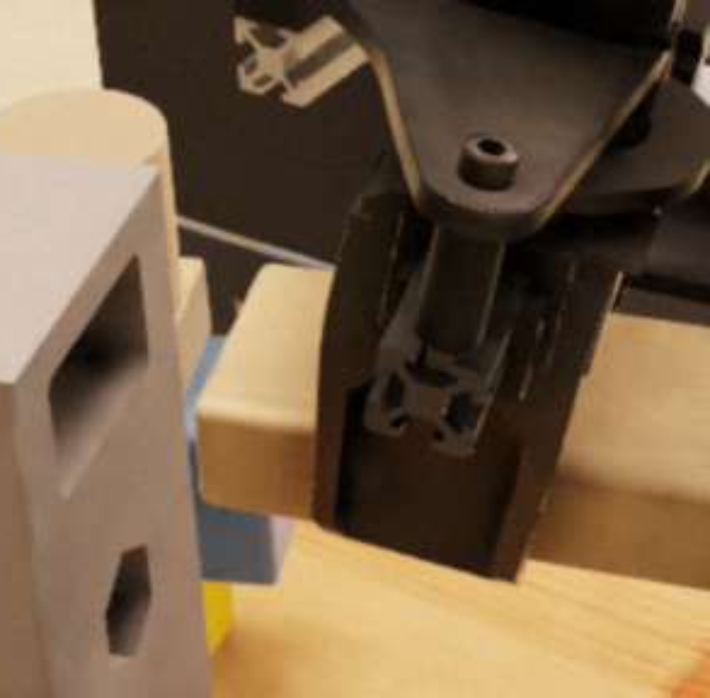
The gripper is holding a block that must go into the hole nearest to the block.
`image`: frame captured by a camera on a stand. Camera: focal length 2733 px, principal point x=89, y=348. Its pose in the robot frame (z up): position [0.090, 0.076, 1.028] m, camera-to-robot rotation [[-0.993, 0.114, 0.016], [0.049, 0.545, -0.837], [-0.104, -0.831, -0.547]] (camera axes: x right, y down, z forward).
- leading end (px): x=229, y=379
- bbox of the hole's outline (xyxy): [46, 248, 150, 505]
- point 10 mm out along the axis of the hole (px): x=178, y=384
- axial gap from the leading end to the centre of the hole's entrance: 1.68 cm
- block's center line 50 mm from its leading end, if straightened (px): x=650, y=433
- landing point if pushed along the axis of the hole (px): x=98, y=363
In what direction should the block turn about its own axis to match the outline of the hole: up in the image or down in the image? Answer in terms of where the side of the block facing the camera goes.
up
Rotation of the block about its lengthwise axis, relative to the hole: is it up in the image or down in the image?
down
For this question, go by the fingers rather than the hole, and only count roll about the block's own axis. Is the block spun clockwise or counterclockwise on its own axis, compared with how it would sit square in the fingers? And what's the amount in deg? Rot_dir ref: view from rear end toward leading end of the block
counterclockwise, 6°
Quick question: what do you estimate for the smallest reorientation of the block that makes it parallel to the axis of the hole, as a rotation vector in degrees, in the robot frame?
[1, 3, -1]
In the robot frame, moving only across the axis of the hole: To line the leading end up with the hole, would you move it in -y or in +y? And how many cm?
-y, 0.04 cm
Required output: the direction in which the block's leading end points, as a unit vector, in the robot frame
[0.92, -0.38, 0.06]
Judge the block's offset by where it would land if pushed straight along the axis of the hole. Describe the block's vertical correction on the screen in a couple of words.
Move it down
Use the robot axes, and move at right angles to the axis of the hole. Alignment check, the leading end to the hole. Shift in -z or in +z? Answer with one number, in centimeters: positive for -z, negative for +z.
+0.19
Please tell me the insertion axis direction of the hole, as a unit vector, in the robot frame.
[0.92, -0.40, 0.00]
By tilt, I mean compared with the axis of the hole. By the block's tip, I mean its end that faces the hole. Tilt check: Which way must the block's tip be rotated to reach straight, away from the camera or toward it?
The tip must be rotated 3° away from the camera.
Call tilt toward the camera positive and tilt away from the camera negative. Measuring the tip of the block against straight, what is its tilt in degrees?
+3°
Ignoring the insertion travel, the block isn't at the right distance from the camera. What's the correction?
Move it farther from the camera.
